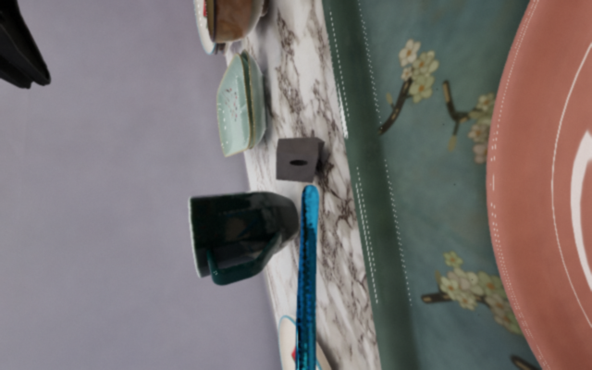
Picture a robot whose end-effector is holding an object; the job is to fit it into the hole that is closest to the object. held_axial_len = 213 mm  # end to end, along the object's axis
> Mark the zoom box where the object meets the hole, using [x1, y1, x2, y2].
[260, 130, 360, 230]
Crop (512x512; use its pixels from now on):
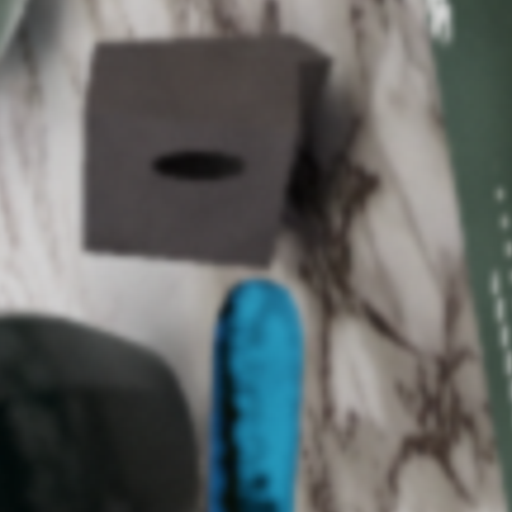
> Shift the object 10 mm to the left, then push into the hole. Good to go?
No. Swing the object's rear end 8.7 deg further from the camera, pivoting on its leading end. Then make that move, and guide it straight in.
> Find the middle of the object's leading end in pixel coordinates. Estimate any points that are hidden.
(260, 281)
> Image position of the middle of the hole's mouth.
(199, 166)
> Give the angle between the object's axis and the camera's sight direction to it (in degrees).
40.8 deg
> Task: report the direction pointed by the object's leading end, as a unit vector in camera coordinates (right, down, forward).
[0.06, -0.65, 0.76]
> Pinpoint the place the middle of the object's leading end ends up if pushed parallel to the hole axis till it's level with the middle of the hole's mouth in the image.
(261, 163)
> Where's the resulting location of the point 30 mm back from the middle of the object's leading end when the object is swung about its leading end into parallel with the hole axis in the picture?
(258, 465)
